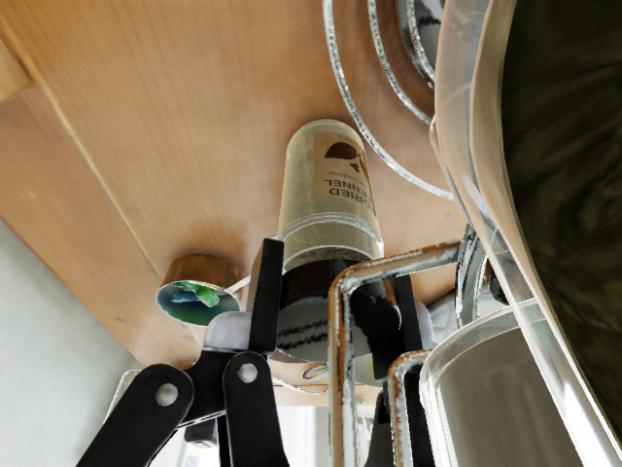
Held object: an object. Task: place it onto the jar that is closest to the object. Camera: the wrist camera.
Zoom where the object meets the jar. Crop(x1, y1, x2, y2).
crop(190, 160, 420, 390)
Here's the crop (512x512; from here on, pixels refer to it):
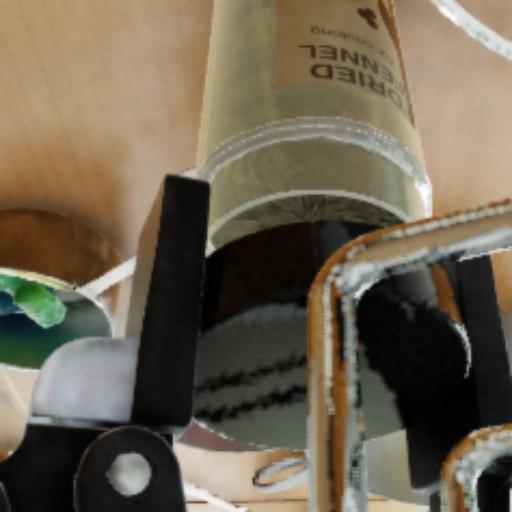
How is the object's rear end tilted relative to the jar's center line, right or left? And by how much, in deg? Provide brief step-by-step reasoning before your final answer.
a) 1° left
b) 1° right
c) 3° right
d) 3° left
Leading end at (313, 313)
10 mm back along its center line: (319, 368)
If it were straight, that would be at (315, 369)
The difference has a component of 4.1 px right
At about 6.61 px/mm, that's 4.1 / 6.61 = 0.6 mm
Its rear end leans asin(0.6 / 10) = 3° that way, so its leading end points left
Answer: c
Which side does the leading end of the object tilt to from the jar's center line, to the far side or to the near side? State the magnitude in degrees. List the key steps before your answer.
Leading end at (313, 313)
10 mm back along its center line: (319, 368)
If it were straight, that would be at (315, 369)
The difference has a component of 0.7 px to the near side
At about 3.4 px/mm, that's 0.7 / 3.4 = 0.2 mm
Its rear end leans asin(0.2 / 10) = 1° that way, so its leading end points to the far side
Answer: Far side, 1°
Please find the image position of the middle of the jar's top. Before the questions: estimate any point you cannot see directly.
(313, 270)
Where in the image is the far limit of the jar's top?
(315, 335)
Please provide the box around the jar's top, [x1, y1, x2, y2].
[192, 188, 433, 335]
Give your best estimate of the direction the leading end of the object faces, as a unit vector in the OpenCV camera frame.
[-0.05, -0.69, 0.73]
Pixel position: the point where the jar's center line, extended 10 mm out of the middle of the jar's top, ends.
(315, 321)
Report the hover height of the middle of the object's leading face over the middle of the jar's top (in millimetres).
8.3 mm
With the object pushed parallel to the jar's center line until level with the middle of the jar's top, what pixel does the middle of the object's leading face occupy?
(311, 271)
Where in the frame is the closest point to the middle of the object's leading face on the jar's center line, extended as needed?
(314, 312)
